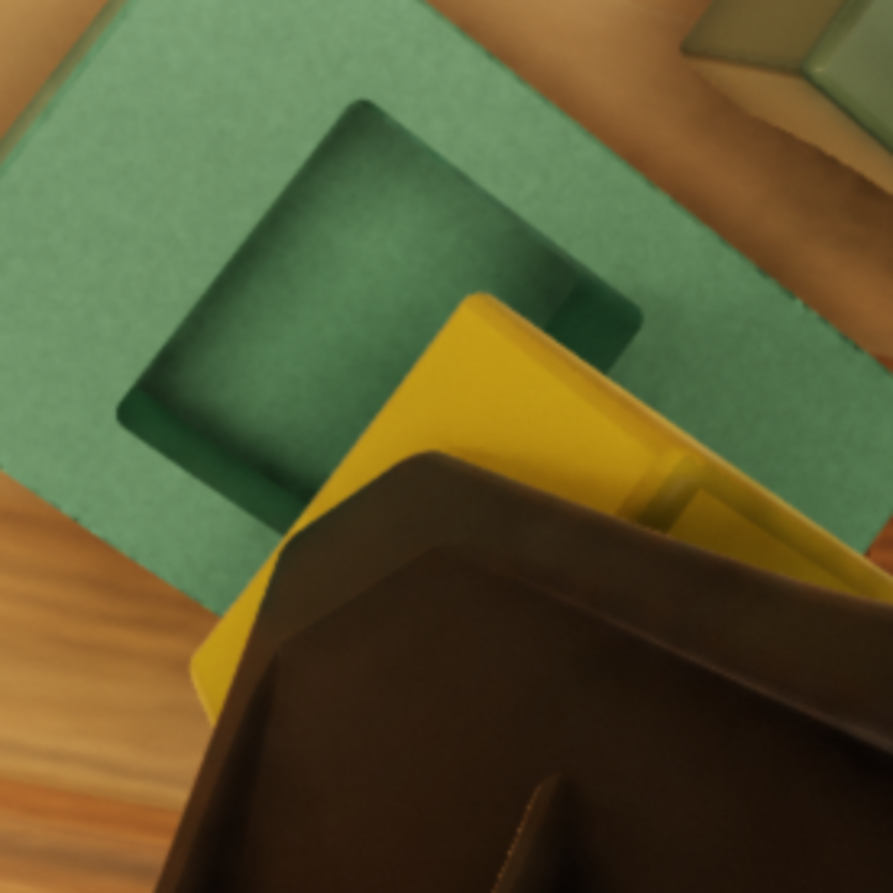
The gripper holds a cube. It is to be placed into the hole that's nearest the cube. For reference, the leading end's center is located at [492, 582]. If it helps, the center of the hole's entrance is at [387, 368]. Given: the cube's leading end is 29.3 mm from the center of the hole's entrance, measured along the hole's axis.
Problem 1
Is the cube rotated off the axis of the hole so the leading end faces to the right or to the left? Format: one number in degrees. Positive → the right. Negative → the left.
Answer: -6

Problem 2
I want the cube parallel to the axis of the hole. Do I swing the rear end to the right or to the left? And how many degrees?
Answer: 6° left
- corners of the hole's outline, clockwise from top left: [359, 91], [650, 315], [414, 621], [108, 417]
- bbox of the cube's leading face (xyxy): [176, 278, 776, 836]

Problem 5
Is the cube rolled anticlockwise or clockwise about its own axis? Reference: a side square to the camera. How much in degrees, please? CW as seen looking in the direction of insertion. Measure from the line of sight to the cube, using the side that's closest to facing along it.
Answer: 15° anticlockwise

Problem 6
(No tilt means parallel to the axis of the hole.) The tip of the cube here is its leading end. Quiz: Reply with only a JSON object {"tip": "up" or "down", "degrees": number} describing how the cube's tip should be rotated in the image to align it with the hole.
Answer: {"tip": "down", "degrees": 4}
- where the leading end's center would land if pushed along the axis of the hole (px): [396, 449]

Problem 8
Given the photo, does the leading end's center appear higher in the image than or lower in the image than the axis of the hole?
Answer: lower

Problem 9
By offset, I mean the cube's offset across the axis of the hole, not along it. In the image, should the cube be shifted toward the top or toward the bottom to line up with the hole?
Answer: Toward the top
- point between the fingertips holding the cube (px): [555, 619]
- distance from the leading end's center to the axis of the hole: 0.0068 m
